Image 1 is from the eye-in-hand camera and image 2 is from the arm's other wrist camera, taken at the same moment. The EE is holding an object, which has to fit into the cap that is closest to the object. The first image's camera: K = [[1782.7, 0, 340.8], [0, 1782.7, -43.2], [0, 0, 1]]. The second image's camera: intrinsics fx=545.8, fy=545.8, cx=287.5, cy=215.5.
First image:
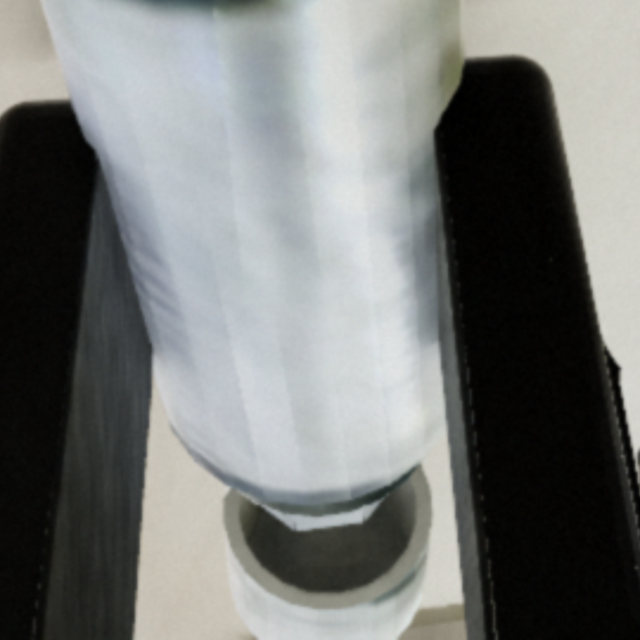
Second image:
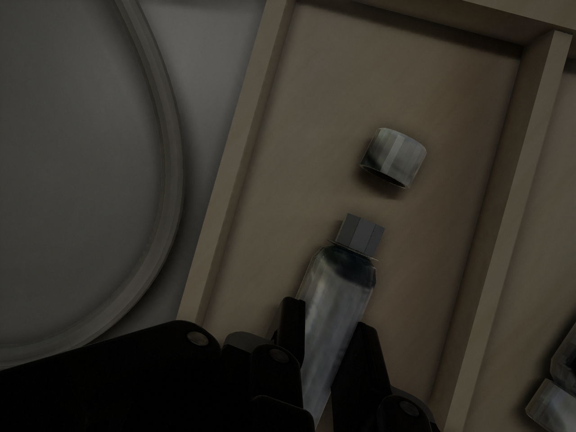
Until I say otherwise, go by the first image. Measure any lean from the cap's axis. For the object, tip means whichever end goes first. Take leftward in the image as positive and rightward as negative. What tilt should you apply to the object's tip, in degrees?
4°
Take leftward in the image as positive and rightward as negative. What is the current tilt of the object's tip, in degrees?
-4°
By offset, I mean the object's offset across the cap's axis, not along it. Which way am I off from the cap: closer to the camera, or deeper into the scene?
Closer to the camera.
